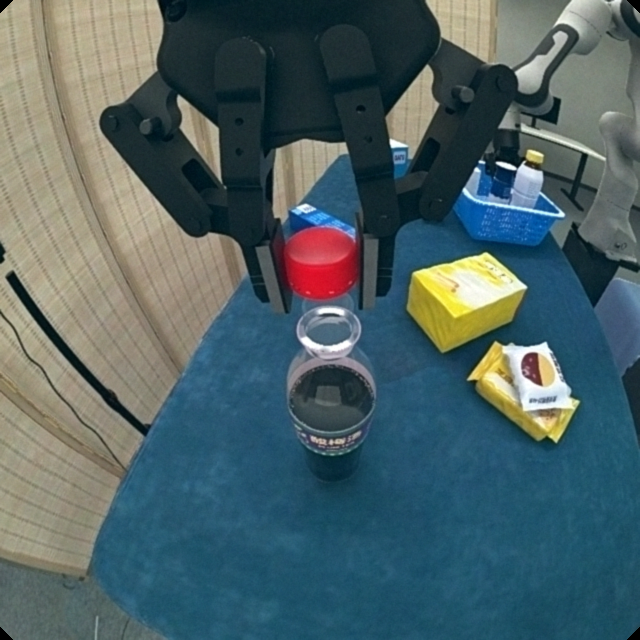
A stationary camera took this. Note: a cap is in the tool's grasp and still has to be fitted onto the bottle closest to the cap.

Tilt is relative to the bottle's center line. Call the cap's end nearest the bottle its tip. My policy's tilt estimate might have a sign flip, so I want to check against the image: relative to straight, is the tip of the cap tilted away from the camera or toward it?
The tip is tilted away from the camera.
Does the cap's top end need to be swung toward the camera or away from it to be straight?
The top end needs to be swung away from the camera.
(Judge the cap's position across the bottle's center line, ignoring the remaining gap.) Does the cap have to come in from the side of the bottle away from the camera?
Yes
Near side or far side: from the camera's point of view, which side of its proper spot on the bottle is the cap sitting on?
Far side
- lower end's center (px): (322, 275)
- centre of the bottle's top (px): (327, 304)
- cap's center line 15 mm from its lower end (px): (319, 248)
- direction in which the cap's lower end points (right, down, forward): [0.07, 0.64, 0.77]
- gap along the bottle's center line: 16 mm
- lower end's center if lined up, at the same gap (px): (326, 277)
